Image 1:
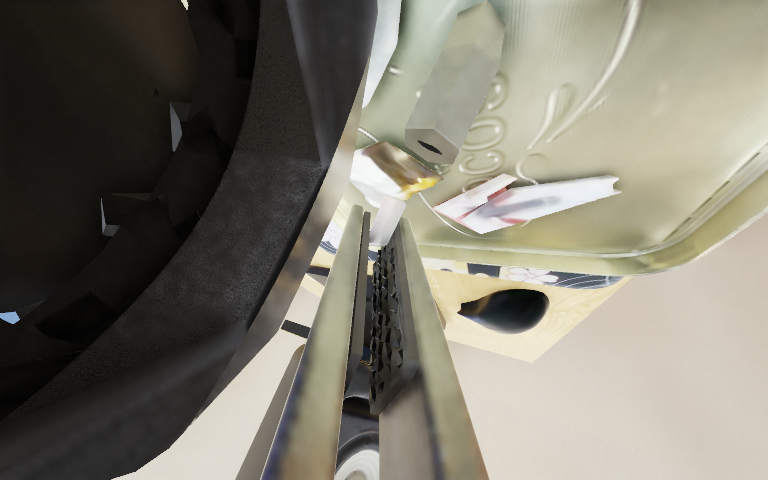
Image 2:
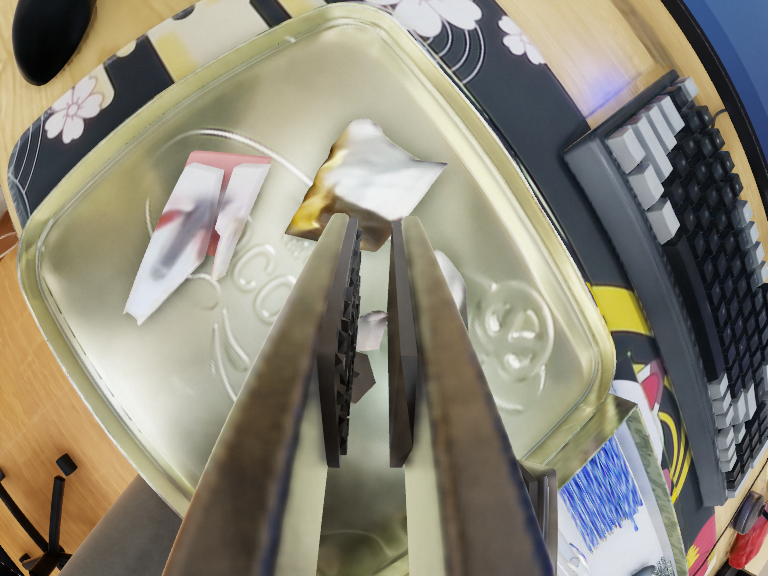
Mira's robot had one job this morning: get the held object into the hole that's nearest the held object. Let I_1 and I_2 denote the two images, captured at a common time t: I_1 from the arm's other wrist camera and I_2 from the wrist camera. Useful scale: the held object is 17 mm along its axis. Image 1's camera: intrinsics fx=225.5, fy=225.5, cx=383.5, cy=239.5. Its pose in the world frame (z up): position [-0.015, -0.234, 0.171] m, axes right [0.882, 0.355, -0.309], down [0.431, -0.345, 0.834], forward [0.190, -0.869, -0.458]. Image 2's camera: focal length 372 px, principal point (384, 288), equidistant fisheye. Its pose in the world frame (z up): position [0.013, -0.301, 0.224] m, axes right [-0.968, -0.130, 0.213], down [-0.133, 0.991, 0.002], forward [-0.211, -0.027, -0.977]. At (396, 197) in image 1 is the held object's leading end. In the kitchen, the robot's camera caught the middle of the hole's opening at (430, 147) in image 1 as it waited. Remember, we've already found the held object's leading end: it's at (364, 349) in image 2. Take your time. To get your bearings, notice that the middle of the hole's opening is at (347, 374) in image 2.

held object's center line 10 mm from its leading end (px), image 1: (383, 227)
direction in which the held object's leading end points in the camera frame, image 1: [0.41, -0.89, -0.20]
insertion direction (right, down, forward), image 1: [0.43, -0.90, 0.04]
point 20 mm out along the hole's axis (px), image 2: (359, 358)
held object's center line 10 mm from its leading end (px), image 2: (370, 328)
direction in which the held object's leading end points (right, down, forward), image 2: [-0.18, 0.63, 0.76]
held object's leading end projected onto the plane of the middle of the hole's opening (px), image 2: (353, 363)
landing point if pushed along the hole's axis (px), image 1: (420, 148)
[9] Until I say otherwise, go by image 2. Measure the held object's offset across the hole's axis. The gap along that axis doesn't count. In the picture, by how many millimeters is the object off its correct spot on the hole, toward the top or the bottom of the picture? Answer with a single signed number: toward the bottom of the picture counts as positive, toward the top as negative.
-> -3.5 mm
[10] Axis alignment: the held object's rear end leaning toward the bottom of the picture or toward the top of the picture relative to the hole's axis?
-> up
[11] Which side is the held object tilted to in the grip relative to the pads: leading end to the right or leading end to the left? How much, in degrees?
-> 8 degrees left
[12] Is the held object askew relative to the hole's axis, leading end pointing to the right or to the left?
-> right
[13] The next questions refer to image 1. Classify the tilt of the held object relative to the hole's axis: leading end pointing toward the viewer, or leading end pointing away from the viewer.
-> toward
